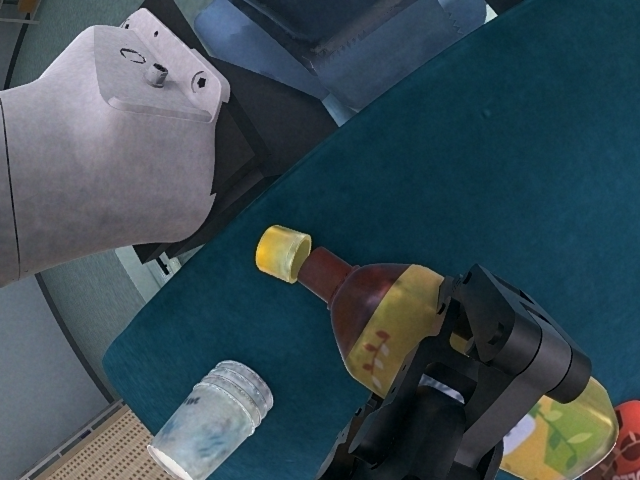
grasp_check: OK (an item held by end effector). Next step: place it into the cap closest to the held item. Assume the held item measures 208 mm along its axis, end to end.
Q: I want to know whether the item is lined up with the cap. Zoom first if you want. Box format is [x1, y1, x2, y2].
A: [260, 170, 460, 370]
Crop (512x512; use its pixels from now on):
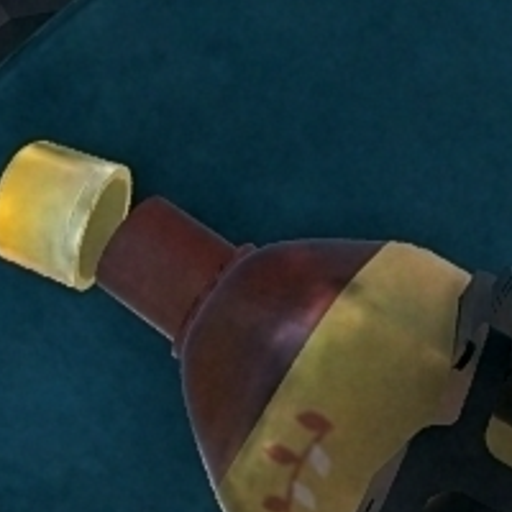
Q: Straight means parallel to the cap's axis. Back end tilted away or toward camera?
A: toward
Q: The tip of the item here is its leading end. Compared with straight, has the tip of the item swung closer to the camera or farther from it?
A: farther
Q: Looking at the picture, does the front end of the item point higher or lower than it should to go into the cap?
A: higher
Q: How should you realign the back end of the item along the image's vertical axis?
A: Tilt it up
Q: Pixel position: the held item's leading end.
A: (130, 241)
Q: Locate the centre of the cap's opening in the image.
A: (103, 228)
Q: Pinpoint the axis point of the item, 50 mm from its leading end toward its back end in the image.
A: (314, 366)
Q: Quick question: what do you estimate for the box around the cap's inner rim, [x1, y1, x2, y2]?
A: [78, 176, 127, 280]
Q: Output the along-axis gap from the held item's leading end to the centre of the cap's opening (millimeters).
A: 8 mm
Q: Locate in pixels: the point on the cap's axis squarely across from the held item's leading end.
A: (135, 240)
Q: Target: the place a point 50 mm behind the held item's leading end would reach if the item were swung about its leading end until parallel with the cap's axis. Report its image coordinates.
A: (339, 316)
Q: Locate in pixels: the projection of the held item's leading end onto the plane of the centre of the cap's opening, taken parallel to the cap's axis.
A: (98, 229)
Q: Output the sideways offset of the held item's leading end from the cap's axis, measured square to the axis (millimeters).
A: 4 mm
